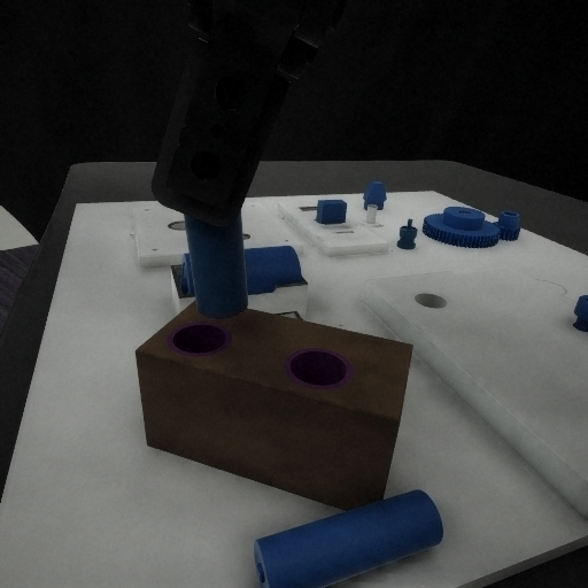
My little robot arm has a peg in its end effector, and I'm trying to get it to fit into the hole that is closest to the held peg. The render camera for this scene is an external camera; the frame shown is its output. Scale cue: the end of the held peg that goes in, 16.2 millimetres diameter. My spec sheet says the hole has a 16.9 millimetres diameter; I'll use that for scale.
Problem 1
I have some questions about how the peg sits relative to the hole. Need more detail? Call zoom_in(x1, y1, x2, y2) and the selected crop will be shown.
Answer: zoom_in(90, 200, 300, 410)
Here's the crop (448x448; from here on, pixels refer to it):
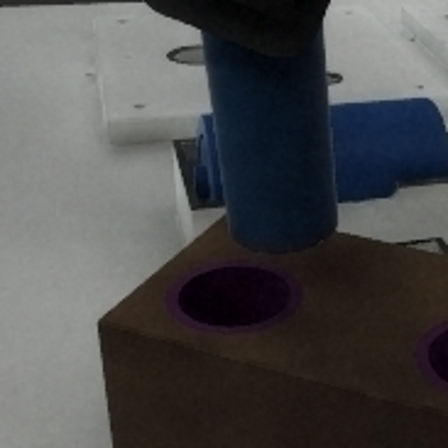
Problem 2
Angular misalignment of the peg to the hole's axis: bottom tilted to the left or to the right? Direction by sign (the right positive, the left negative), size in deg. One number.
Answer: 4
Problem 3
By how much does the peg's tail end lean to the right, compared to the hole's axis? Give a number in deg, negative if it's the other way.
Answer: -4
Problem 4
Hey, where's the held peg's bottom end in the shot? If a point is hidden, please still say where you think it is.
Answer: (284, 227)
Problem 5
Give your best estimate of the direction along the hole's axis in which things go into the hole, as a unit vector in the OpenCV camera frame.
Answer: [-0.06, 0.89, 0.45]
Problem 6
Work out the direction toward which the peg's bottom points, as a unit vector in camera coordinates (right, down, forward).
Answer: [0.01, 0.88, 0.47]
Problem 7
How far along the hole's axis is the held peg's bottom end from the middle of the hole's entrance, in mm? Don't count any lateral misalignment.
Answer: 11.7 mm
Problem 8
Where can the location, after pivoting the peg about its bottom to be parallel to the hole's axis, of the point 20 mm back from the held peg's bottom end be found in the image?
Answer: (282, 99)
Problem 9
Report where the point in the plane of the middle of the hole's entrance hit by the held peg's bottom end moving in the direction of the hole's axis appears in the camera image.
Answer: (285, 294)
